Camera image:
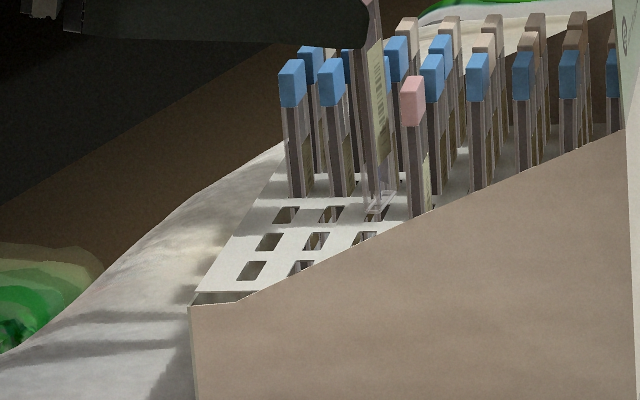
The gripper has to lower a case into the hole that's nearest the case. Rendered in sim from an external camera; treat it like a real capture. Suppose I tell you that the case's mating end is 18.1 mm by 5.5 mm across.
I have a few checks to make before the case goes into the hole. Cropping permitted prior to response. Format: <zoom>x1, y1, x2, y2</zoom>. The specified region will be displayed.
<zoom>260, 50, 510, 300</zoom>
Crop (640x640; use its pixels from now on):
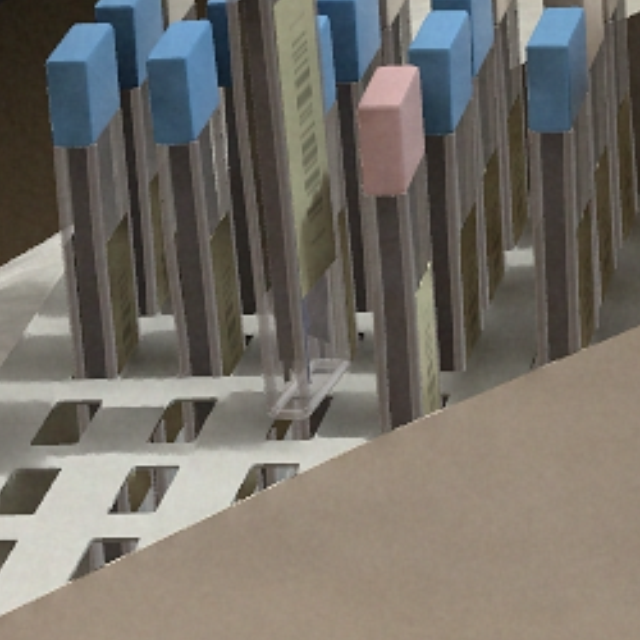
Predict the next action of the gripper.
Swing the case's tail end 3.0° away from the camera, pivoting on its bottom. Roll it 8.2° counterclockwise, as seen from its tail end. Shift the case 1.6 mm left and 1.8 mm away from the camera. Then push it straight in.
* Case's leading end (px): [310, 392]
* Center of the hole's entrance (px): [299, 418]
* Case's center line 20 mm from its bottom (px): [295, 232]
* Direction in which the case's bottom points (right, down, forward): [0.10, 0.94, 0.34]
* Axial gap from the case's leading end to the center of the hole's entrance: 3.6 mm
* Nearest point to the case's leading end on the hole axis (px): [297, 389]
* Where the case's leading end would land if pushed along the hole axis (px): [312, 421]
